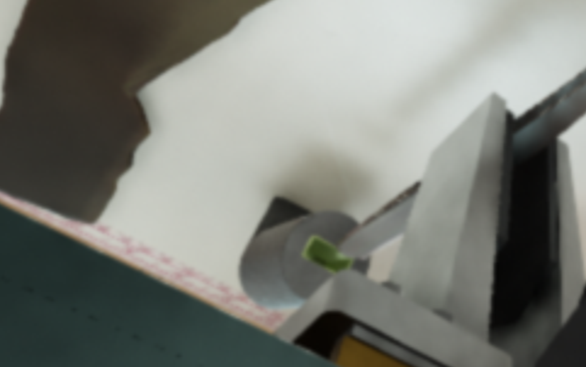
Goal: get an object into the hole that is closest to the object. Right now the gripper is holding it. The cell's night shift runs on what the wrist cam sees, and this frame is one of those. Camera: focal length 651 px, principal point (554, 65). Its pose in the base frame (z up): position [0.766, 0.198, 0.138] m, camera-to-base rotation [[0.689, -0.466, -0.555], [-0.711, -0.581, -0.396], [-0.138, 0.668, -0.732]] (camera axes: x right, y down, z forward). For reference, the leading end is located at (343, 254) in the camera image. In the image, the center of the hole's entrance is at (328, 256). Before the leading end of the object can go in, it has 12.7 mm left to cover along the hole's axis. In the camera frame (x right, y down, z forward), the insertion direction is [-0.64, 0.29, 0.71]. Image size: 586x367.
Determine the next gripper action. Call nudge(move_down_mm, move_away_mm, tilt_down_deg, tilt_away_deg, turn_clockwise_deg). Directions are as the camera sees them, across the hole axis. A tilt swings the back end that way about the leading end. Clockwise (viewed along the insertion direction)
nudge(-0.5, 0.2, 12, -5, -1)
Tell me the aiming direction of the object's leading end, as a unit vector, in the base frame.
[-1.00, -0.06, -0.02]
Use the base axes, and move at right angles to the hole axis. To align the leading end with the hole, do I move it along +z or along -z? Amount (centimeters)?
-z, 0.1 cm
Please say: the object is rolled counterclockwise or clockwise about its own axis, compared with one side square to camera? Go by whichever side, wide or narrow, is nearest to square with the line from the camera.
counterclockwise
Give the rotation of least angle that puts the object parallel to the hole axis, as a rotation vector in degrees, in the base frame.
[1, -13, -3]
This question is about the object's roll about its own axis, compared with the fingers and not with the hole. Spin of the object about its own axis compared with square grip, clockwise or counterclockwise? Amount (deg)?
0°
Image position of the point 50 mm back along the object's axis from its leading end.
(428, 196)
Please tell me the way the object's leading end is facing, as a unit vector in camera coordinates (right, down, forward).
[-0.65, 0.49, 0.59]
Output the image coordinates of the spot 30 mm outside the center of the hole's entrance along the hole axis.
(368, 247)
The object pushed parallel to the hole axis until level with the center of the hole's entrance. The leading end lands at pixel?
(328, 258)
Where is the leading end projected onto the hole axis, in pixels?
(344, 253)
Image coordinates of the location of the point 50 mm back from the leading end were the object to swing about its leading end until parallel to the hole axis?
(422, 238)
